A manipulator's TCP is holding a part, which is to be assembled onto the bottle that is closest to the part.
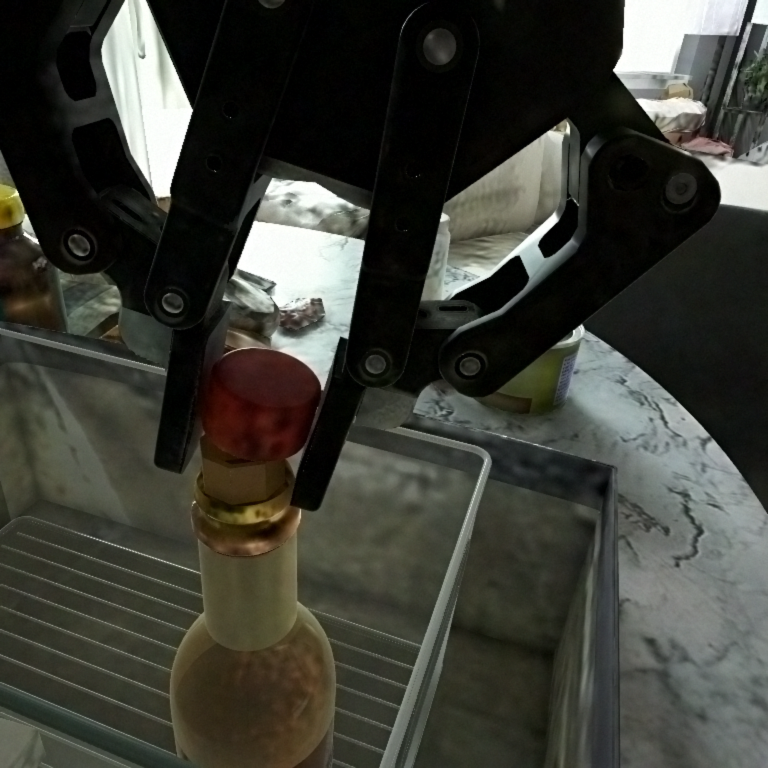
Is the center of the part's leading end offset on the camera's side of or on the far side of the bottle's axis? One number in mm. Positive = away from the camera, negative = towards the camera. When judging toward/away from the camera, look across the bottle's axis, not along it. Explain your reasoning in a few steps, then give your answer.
Bottom at (255, 425), bottle at (242, 442)
Gap along the axis ≈ 3.8 mm
Pushed straight on, it lands at (256, 439)
Its miss has a component of 2.5 px away from the camera
Scale that way ≈ 2.5 px/mm
Offset = 2.5 / 2.5 = 1.0 mm
So: 1.0

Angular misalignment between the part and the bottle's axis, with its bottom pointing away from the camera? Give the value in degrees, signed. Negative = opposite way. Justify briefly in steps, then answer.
If it were straight, the part would be seen about 56° from end-on
It's seen about 52° from end-on
Its upper end leans 56 - 52 = 4° towards the camera, so its bottom points away from the camera
So: 4

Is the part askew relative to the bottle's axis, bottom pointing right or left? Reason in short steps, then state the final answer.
Bottom at (255, 425)
10 mm back along its center line: (264, 390)
If it were straight, that would be at (254, 387)
The difference has a component of 9.5 px right
At about 4.62 px/mm, that's 9.5 / 4.62 = 2.1 mm
Its upper end leans asin(2.1 / 10) = 12° that way, so its bottom points left
So: Left
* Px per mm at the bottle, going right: 4.5
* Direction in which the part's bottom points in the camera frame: [-0.29, 0.81, 0.52]
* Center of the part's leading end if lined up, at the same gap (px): (242, 428)
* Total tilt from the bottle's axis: 13°
